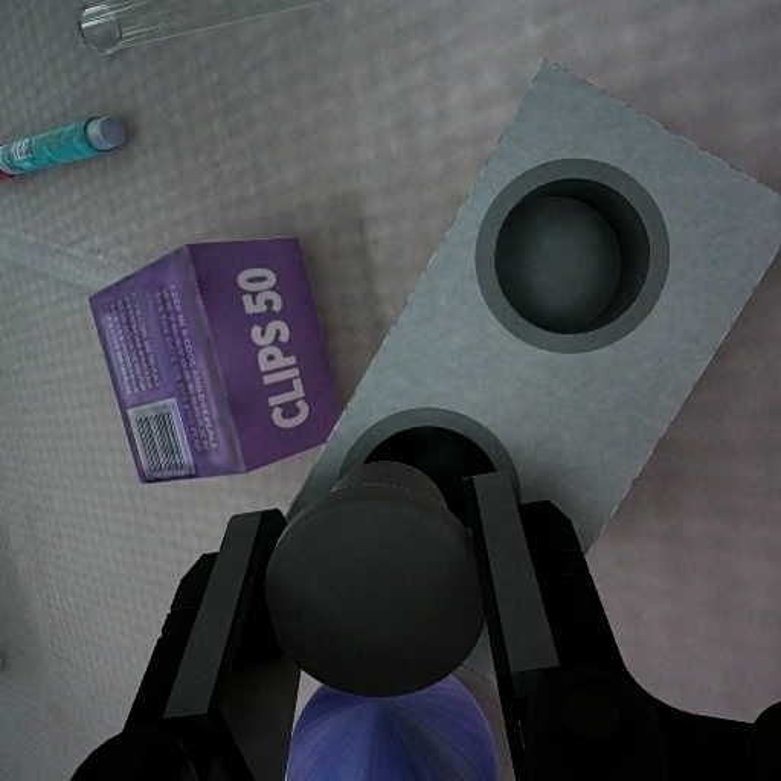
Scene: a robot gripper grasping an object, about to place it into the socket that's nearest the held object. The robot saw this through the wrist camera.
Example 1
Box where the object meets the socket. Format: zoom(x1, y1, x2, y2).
zoom(270, 360, 650, 740)
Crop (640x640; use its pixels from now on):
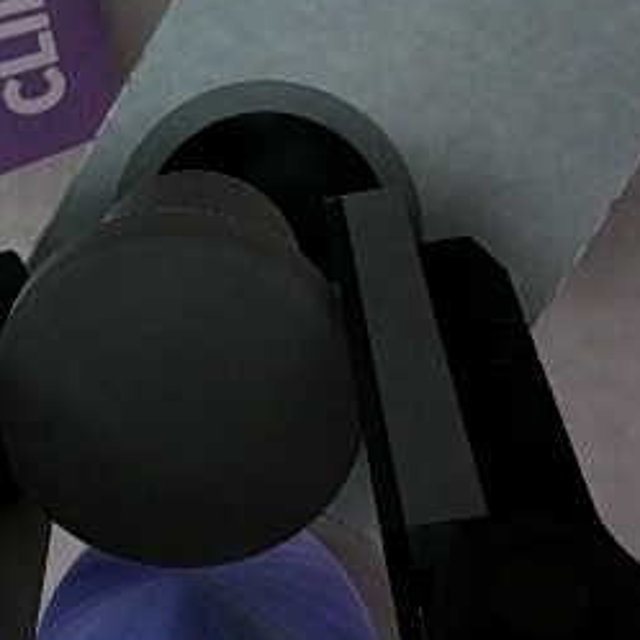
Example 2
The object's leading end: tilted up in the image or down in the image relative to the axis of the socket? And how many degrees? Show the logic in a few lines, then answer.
Leading end at (196, 264)
20 mm back along its center line: (182, 362)
If it were straight, that would be at (186, 328)
The difference has a component of 35.7 px down in the image
At about 11.37 px/mm, that's 35.7 / 11.37 = 3.1 mm
Its rear end leans asin(3.1 / 20) = 9° that way, so its leading end points up in the image
Answer: Up, 9°
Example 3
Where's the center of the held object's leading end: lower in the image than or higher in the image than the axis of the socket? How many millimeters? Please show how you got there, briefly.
Leading end at (196, 264), socket at (265, 235)
Gap along the axis ≈ 2.0 mm
Pushed straight in, it lands at (197, 258)
Its miss has a component of 24.6 px down in the image
Scale that way ≈ 9.45 px/mm
Offset = 24.6 / 9.45 = 2.6 mm
Answer: Lower, 2.6 mm
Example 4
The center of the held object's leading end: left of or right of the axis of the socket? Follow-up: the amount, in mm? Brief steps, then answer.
Leading end at (196, 264), socket at (265, 235)
Gap along the axis ≈ 2.0 mm
Pushed straight in, it lands at (197, 258)
Its miss has a component of 68.2 px left
Scale that way ≈ 9.64 px/mm
Offset = 68.2 / 9.64 = 7.1 mm
Answer: Left, 7.1 mm
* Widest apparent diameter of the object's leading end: 208 px
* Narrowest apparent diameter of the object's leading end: 191 px
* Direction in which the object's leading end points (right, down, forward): [0.06, -0.25, 0.97]
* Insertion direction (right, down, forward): [0.04, -0.09, 1.00]
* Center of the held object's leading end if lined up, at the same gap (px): (266, 239)
